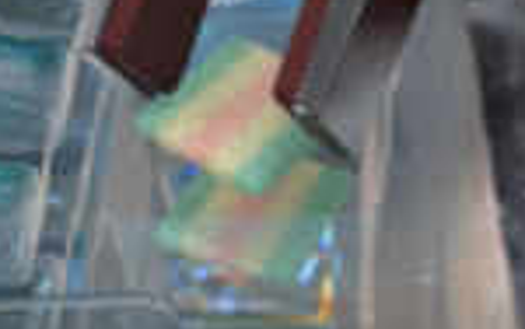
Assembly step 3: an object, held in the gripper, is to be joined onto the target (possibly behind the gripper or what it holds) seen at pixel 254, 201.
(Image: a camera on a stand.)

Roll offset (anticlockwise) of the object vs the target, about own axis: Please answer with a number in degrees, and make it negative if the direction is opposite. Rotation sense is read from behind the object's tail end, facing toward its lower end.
-13
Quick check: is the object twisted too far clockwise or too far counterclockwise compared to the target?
clockwise
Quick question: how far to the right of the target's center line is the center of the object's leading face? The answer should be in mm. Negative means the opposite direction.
0
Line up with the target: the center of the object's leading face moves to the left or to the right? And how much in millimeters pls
0 mm
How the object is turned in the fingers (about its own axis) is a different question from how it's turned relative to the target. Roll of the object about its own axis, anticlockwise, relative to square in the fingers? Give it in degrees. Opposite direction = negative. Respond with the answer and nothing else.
-15
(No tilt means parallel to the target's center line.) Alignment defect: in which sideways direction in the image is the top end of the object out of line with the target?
Right
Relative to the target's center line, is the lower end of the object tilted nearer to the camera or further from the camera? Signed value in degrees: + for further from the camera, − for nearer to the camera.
2
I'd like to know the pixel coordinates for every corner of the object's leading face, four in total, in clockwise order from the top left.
(133, 133), (236, 46), (360, 109), (258, 203)
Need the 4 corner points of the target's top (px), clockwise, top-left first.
(219, 133), (356, 168), (292, 276), (150, 234)
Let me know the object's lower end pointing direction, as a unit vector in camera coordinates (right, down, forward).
[0.08, 0.69, 0.72]
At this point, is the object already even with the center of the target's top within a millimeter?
no
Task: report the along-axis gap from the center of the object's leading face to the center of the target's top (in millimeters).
15 mm
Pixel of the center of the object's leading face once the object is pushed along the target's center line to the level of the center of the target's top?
(254, 200)
